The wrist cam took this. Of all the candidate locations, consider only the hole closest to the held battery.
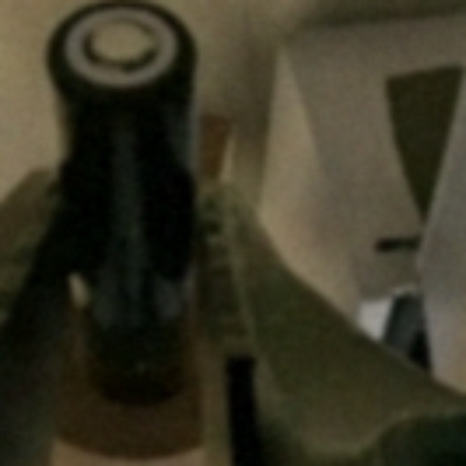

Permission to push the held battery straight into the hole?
Yes. It's lined up and straight, so guide it straight in.
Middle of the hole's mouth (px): [137, 350]
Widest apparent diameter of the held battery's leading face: 111 px
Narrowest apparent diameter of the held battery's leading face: 93 px
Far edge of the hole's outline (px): [136, 297]
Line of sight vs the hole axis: 30 degrees
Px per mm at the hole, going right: 5.9
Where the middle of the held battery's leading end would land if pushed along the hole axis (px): [136, 347]
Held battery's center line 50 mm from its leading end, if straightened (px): [131, 130]
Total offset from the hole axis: 1 mm
